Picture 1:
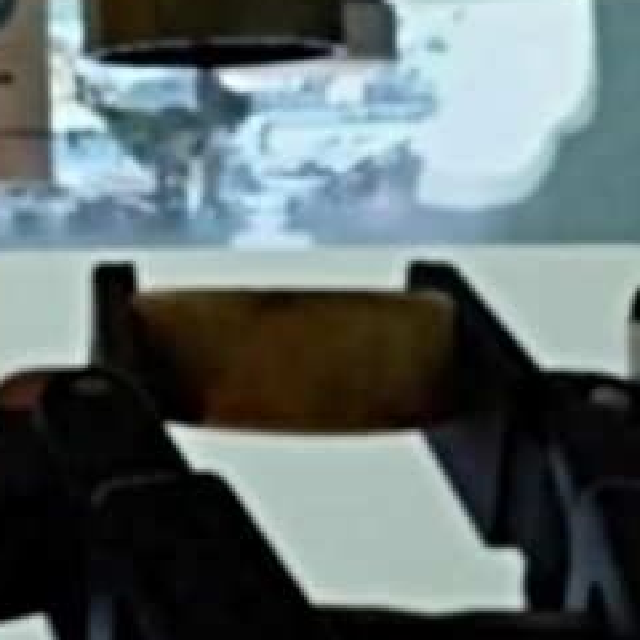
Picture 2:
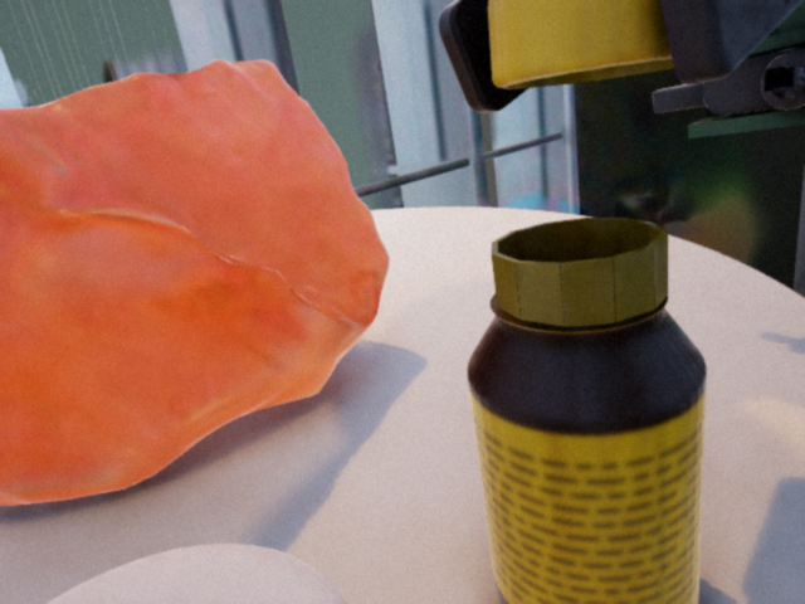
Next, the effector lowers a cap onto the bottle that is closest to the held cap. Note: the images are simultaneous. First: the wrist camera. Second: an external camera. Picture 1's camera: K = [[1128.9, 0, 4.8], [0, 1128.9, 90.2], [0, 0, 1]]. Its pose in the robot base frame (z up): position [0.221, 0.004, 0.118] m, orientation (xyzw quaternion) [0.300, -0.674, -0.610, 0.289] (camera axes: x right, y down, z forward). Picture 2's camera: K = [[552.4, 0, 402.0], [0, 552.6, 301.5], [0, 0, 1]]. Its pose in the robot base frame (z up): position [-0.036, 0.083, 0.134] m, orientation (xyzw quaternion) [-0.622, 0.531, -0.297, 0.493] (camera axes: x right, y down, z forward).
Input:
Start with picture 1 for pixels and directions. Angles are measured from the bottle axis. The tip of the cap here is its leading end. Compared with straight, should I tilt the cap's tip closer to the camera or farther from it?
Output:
Closer to the camera.
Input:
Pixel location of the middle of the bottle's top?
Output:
(212,58)
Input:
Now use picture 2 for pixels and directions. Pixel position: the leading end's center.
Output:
(607,75)
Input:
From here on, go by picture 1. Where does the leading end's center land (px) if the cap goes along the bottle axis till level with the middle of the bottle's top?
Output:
(274,55)
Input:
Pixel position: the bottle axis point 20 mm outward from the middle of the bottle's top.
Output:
(218,204)
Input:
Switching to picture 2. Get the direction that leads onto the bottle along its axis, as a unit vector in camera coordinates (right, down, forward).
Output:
[0.16, 0.93, 0.34]
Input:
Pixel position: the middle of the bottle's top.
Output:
(573,237)
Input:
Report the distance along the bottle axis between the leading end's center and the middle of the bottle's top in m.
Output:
0.0314 m
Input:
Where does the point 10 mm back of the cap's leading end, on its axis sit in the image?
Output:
(606,15)
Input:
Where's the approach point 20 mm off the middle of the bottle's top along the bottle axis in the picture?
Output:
(568,141)
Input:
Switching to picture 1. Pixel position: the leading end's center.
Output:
(284,288)
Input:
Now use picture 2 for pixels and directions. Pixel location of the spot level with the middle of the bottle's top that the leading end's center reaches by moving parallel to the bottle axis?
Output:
(612,239)
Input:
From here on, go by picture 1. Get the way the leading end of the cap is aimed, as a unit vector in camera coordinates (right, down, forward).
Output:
[0.01, -0.99, 0.15]
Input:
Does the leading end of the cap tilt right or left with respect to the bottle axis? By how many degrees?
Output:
right, 1.1°
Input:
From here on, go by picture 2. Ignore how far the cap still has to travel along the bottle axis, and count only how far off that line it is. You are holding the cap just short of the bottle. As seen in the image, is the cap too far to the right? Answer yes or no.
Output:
Yes
